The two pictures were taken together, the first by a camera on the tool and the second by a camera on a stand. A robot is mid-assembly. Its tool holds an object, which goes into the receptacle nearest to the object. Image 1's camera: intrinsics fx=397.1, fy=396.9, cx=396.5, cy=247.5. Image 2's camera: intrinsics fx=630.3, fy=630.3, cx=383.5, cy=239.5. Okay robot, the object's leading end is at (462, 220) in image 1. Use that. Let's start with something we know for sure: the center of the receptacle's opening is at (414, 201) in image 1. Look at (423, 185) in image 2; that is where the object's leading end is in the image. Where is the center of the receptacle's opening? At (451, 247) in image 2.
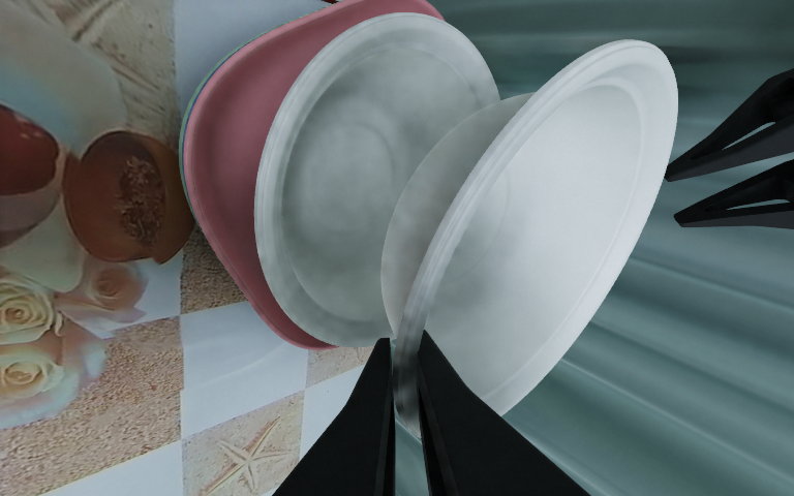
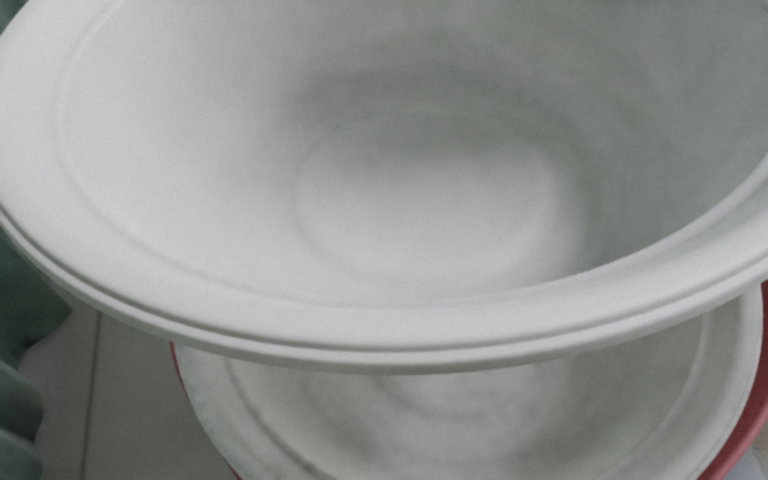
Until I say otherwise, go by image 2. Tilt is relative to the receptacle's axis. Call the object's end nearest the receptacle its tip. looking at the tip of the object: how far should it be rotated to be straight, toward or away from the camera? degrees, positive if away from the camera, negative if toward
+8.1°
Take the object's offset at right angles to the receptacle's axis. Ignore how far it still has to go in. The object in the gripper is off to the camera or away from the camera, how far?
Away from the camera, 1.8 mm.
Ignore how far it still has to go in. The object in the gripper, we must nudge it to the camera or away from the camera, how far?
To the camera, 1.8 mm.
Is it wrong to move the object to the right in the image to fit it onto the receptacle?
No
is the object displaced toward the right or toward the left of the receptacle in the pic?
toward the left
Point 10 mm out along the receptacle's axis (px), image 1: (432, 207)
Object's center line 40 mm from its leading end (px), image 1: (550, 269)
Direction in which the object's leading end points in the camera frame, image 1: [-0.64, -0.45, 0.63]
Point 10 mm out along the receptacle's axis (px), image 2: (451, 223)
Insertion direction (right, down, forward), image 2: [0.09, 0.56, 0.83]
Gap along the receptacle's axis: 21.7 mm
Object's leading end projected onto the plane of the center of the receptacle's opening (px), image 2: (427, 242)
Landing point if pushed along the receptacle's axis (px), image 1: (422, 207)
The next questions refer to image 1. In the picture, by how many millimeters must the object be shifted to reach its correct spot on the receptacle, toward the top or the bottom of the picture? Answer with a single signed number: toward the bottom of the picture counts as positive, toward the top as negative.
-1.4 mm
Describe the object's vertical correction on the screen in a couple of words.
Move it up
